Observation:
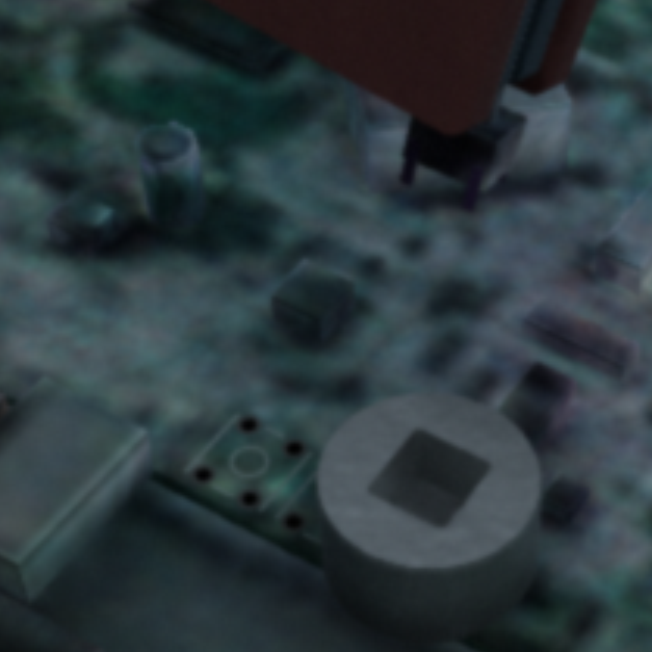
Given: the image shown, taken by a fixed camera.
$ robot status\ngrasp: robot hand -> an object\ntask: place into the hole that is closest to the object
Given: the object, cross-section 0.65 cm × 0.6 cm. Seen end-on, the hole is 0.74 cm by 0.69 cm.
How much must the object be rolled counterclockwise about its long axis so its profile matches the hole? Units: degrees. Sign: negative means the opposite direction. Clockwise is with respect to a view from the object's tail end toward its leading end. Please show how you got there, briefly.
Across its leading end, its midline runs from (417, 166) to (489, 196)
Matched to the hole, that would run from (420, 164) to (487, 198)
So it's rolled about 8° counterclockwise
Answer: -8
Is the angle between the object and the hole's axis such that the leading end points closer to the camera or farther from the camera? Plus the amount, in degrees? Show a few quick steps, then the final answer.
If it were straight, the object would be seen about 46° from end-on
It's seen about 66° from end-on
Its tail end leans 66 - 46 = 20° farther from the camera, so its leading end points closer to the camera
Answer: 20° closer
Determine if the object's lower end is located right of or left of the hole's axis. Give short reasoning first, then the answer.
Leading end at (453, 181), hole at (429, 477)
Gap along the axis ≈ 24.8 mm
Pushed straight in, it lands at (452, 415)
Its miss has a component of 23.3 px right
Scale that way ≈ 13.1 px/mm
Offset = 23.3 / 13.1 = 1.8 mm
Answer: Right
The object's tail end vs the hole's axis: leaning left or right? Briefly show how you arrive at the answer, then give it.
Leading end at (453, 181)
10 mm back along its center line: (490, 43)
If it were straight, that would be at (453, 66)
The difference has a component of 37.1 px right
At about 15.67 px/mm, that's 37.1 / 15.67 = 2.4 mm
Its tail end leans asin(2.4 / 10) = 14° that way, so its leading end points left
Answer: Right
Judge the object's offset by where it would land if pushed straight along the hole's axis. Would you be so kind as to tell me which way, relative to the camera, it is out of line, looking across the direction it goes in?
Away from the camera
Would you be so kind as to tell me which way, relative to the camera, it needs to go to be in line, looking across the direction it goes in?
Toward the camera
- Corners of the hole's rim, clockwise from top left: (417, 426), (494, 464), (442, 530), (364, 491)
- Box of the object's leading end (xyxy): [399, 152, 505, 212]
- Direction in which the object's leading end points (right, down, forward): [-0.31, 0.77, 0.56]
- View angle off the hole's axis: 38°
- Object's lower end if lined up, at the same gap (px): (426, 247)
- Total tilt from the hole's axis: 24°
